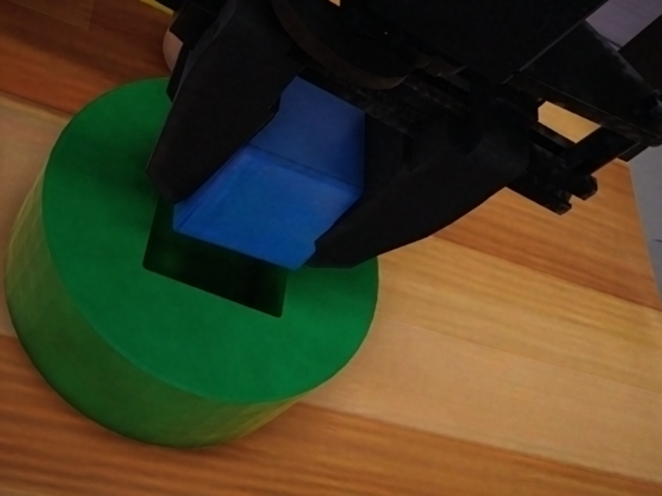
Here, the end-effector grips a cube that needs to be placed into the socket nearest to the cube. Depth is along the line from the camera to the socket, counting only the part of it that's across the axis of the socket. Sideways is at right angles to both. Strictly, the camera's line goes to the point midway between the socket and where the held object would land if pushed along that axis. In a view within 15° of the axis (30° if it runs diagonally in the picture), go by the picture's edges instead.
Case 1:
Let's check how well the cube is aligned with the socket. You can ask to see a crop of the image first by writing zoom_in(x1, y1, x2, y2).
zoom_in(30, 50, 370, 390)
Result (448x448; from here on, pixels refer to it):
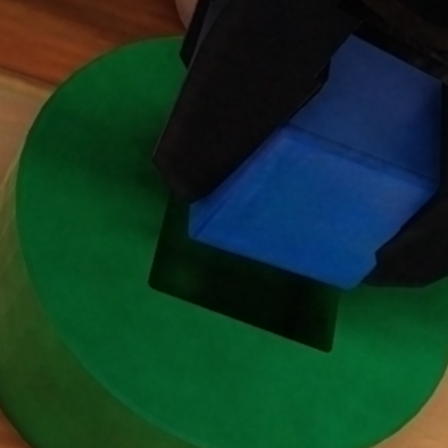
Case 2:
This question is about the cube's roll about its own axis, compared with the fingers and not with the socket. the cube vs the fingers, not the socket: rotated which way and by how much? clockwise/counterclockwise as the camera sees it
counterclockwise, 6.0°
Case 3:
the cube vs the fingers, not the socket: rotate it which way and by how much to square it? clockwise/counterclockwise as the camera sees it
clockwise, 6.0°
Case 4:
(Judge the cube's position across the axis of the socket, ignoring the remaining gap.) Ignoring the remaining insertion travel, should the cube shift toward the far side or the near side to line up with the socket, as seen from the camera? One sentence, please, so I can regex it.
It should shift toward the near side.
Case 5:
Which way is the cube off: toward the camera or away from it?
Away from the camera, 3.7 mm.
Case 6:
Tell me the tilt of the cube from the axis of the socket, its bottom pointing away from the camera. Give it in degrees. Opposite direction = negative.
-6.4
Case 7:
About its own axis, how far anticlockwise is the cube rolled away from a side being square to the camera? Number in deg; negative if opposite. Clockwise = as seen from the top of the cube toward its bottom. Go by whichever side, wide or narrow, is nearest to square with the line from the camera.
+31.0
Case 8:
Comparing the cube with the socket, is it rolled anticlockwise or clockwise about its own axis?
Anticlockwise
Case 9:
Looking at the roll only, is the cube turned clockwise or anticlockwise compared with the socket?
Anticlockwise
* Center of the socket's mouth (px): [258, 233]
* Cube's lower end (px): [271, 189]
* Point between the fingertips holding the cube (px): [287, 180]
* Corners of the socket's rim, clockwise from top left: [188, 117], [355, 188], [331, 354], [146, 286]
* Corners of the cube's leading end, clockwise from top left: [194, 87], [345, 146], [350, 294], [185, 240]
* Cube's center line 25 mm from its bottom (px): [355, 97]
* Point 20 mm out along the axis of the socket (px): [314, 171]
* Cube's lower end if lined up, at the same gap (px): [274, 216]
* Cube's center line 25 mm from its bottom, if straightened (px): [345, 105]
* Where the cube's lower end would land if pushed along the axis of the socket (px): [255, 207]
